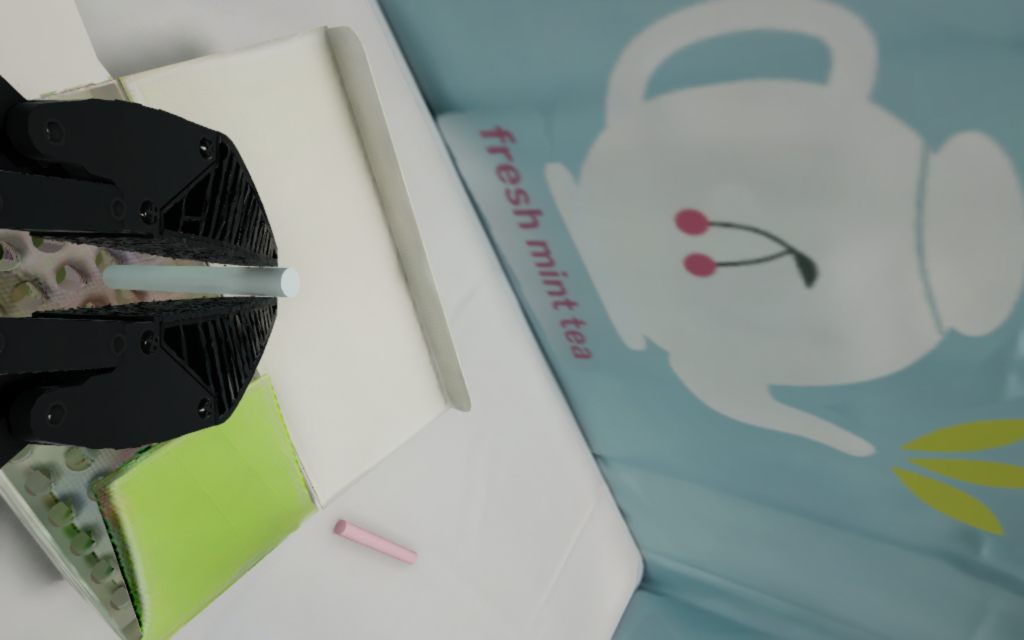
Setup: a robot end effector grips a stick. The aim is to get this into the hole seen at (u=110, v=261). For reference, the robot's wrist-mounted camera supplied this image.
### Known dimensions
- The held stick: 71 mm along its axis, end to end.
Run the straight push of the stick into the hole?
Not yet. Tilt the stick's back end 7° toward the bottom of the picture and 18° toward the viewer, pivoting on its leading end. Shift the stick 5 mm toward the top of the picture. Then push it straight in.
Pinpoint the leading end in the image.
(112, 276)
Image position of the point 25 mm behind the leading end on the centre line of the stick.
(170, 278)
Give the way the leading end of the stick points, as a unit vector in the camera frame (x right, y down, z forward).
[-0.94, -0.05, 0.34]
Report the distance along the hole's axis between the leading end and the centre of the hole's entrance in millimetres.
4 mm
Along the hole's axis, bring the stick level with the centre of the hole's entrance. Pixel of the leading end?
(108, 275)
